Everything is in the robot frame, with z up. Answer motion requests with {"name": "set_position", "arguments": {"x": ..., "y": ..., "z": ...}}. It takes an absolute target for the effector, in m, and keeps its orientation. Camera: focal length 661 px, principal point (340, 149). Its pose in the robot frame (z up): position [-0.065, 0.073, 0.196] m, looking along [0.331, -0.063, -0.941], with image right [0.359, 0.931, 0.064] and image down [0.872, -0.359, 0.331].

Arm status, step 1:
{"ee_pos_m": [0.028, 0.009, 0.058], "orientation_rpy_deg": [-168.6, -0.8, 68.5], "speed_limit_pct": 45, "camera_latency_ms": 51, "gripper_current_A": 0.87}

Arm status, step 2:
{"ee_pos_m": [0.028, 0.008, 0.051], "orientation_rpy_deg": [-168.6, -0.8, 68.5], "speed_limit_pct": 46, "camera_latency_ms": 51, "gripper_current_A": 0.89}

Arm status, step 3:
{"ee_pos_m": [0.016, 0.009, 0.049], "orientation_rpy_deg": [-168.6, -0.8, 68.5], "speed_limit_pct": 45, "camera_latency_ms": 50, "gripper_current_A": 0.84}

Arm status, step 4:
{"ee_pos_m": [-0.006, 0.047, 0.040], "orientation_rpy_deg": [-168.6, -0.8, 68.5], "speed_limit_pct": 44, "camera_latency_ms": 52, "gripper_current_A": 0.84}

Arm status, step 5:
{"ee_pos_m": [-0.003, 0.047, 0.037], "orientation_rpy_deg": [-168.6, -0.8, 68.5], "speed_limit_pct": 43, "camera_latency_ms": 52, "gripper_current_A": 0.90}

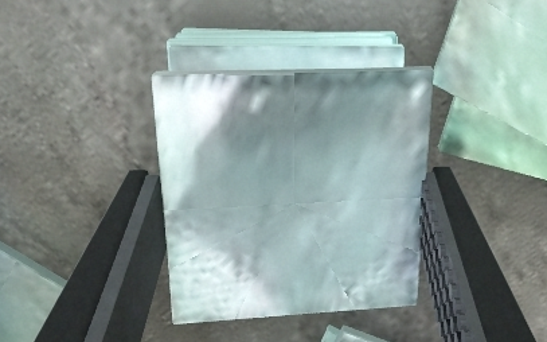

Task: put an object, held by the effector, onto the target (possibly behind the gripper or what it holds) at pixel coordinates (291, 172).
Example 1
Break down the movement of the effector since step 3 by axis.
[-0.019, 0.038, -0.012]
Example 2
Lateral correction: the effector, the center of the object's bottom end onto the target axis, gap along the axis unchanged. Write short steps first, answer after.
Now at [-0.003, 0.047, 0.037]
Move by [0.000, -0.001, 0.000]
x: -0.003 + 0.000 = -0.003
y: 0.047 - 0.001 = 0.046
z: 0.037 + 0.000 = 0.037
So: {"name": "set_position", "arguments": {"x": -0.003, "y": 0.046, "z": 0.037}}
